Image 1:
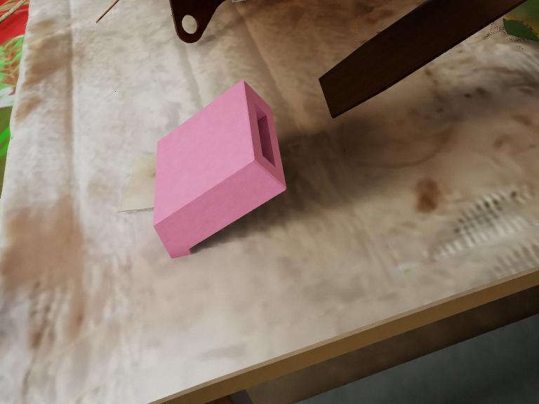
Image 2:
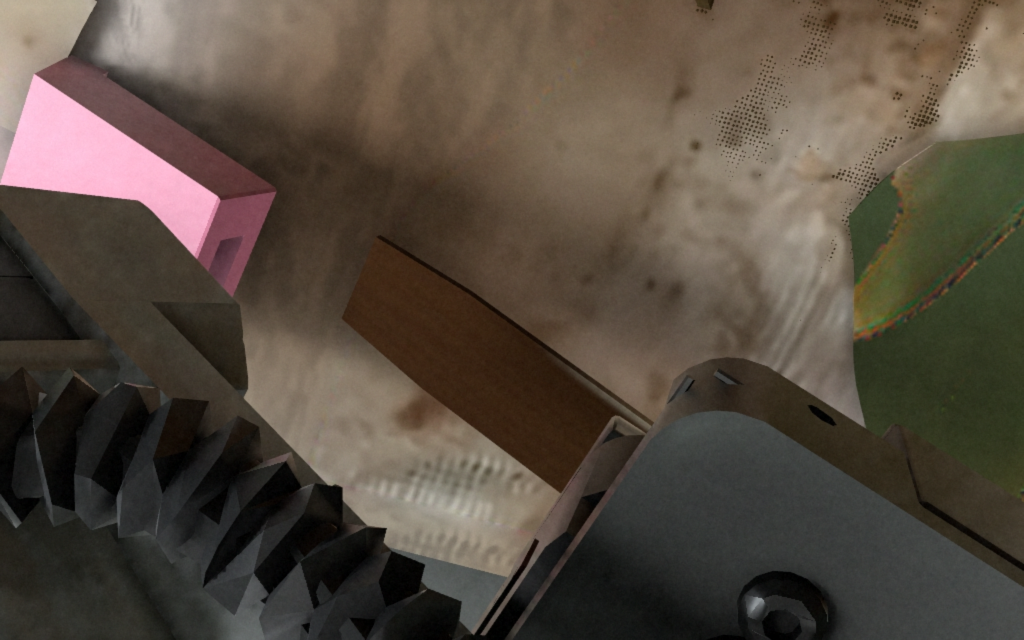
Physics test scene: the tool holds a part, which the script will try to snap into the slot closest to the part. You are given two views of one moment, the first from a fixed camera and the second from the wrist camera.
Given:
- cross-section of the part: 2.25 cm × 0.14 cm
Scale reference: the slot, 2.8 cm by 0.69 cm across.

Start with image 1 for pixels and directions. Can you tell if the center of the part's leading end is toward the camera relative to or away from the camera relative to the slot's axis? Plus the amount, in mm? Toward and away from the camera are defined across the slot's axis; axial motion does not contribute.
away, 20.0 mm
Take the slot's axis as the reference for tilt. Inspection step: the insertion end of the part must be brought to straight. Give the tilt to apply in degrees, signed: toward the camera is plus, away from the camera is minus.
3°
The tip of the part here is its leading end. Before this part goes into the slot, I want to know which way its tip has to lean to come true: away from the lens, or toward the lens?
Toward the lens
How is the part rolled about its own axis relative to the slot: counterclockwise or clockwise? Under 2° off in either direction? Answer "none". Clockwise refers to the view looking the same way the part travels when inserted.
counterclockwise
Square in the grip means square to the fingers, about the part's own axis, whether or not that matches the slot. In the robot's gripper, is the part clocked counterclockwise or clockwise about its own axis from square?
counterclockwise
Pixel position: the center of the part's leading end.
(325, 98)
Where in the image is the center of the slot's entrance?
(264, 133)
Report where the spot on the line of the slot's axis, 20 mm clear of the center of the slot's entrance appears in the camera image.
(313, 100)
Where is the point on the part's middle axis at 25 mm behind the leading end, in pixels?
(387, 57)
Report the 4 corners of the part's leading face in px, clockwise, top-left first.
(318, 78), (320, 80), (333, 118), (331, 117)
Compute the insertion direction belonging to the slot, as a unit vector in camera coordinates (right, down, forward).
[-0.79, 0.48, 0.38]
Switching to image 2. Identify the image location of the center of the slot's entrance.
(205, 303)
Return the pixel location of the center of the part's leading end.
(360, 277)
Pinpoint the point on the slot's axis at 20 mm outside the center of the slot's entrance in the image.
(291, 363)
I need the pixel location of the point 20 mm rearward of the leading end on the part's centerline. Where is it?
(445, 340)
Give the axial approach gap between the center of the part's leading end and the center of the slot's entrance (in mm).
19.6 mm
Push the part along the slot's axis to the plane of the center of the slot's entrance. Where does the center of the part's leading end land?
(277, 222)
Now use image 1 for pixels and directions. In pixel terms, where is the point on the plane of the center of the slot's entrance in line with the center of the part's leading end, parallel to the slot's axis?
(281, 127)
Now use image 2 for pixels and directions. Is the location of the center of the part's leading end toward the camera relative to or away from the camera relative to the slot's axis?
away
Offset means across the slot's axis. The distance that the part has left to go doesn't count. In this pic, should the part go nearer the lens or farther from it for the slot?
Nearer
